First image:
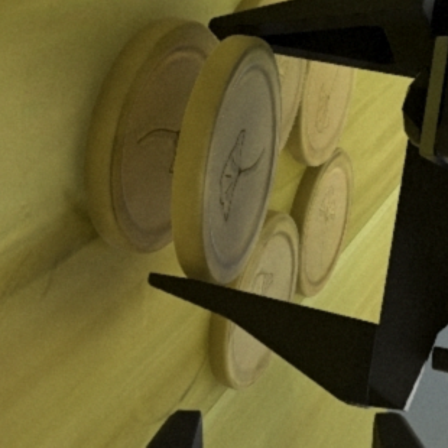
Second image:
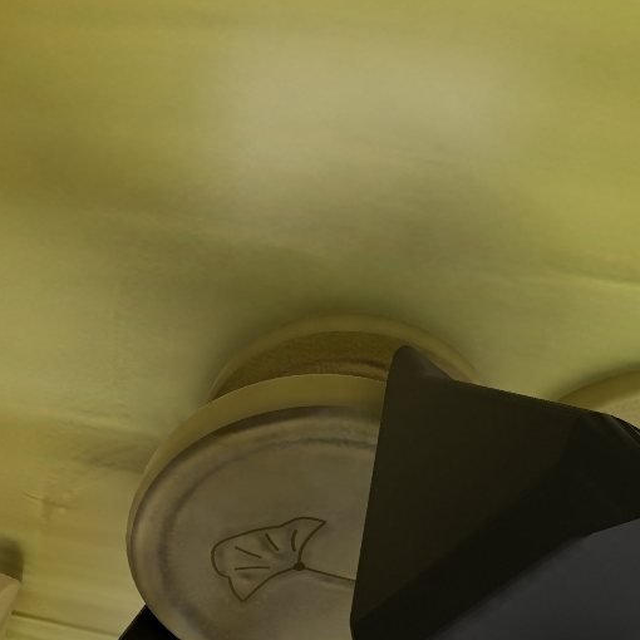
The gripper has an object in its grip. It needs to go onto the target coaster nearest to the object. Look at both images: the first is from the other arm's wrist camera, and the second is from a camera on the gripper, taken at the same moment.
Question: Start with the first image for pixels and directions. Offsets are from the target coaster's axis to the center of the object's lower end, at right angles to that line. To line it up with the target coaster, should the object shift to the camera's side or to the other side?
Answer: the other side
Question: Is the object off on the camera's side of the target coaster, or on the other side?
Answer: the camera's side
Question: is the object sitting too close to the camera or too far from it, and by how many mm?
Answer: too close to the camera, 6 mm
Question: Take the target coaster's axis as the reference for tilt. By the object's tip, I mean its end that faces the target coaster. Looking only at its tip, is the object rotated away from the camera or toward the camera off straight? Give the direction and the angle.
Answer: Toward the camera, 6°
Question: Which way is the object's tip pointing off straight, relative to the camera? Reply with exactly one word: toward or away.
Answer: toward
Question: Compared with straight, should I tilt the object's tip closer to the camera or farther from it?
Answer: Farther from the camera.
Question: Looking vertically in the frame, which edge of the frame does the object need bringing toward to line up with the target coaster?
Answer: The top edge
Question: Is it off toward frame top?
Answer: No
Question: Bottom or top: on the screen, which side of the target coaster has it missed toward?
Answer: bottom
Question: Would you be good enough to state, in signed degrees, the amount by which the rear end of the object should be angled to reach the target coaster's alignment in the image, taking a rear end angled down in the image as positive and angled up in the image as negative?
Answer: +4°
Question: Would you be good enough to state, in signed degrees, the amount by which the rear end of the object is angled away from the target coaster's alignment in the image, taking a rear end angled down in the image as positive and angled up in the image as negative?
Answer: -4°
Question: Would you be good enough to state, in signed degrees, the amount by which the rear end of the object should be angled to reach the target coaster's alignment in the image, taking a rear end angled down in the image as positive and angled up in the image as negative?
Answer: +4°
